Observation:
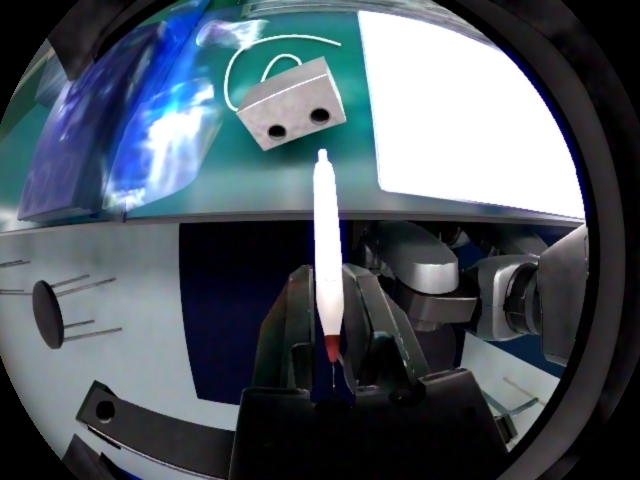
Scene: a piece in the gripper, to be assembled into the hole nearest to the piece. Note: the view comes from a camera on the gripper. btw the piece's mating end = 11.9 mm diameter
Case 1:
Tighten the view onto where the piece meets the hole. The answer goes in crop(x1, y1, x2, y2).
crop(250, 70, 390, 210)
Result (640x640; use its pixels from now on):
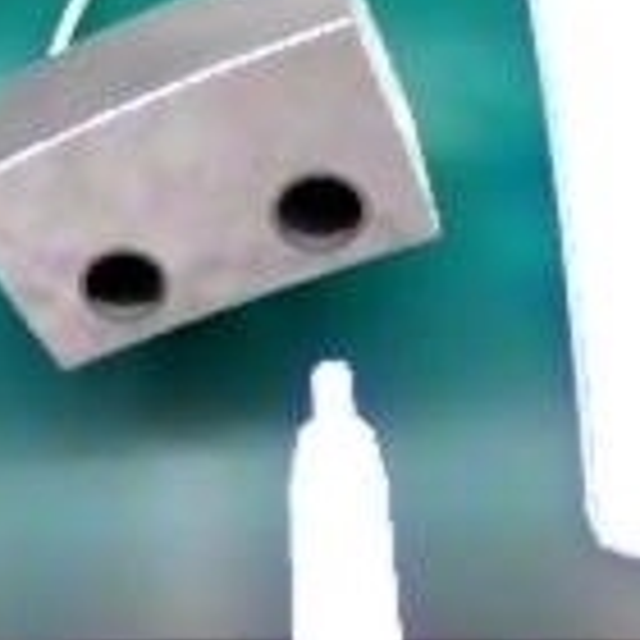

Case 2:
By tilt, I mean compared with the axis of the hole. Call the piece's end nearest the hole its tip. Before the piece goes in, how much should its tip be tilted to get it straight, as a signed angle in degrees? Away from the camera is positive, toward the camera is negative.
+2°

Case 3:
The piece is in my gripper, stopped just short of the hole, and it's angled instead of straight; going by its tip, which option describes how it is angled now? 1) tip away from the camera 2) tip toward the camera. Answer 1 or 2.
2

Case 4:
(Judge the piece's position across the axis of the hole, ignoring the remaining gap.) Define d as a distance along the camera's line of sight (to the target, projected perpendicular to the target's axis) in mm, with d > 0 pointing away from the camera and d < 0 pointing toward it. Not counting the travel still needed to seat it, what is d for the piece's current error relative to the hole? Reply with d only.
5.7

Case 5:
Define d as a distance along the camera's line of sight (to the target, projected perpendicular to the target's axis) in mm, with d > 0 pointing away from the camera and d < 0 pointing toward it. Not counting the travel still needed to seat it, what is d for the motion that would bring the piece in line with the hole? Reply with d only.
-5.7

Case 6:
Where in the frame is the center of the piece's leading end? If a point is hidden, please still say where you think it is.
(331, 375)

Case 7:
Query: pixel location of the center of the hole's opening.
(319, 212)

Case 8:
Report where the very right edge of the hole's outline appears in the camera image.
(362, 210)

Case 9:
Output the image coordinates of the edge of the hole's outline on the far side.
(322, 247)

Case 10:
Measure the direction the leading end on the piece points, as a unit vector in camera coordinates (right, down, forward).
[-0.03, -0.88, 0.48]

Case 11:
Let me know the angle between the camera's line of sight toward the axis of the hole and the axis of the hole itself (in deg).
29 degrees

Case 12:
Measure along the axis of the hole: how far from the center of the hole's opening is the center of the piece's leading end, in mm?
37.3 mm

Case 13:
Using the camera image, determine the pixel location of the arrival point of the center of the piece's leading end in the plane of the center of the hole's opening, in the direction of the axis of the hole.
(322, 241)
